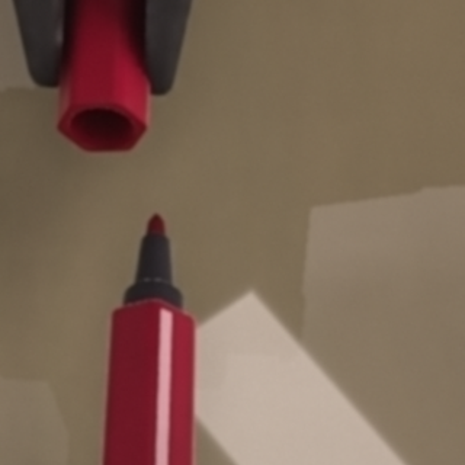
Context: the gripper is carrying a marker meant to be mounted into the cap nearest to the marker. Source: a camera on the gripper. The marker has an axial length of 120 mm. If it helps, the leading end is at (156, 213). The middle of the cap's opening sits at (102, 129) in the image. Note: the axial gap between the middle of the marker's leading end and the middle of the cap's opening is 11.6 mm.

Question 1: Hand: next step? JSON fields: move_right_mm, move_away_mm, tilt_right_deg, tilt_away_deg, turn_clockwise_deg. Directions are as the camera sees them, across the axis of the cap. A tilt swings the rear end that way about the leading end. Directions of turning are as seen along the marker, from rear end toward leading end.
{"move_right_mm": -7.2, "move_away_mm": -0.2, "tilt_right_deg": 1, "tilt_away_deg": 10, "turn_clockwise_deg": 0}
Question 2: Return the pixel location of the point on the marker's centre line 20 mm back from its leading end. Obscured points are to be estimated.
(151, 343)
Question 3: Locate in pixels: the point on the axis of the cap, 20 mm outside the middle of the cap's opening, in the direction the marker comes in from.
(95, 268)
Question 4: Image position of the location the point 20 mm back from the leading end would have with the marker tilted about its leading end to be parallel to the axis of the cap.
(152, 359)
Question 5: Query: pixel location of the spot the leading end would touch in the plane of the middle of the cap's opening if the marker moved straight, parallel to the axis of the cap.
(158, 134)
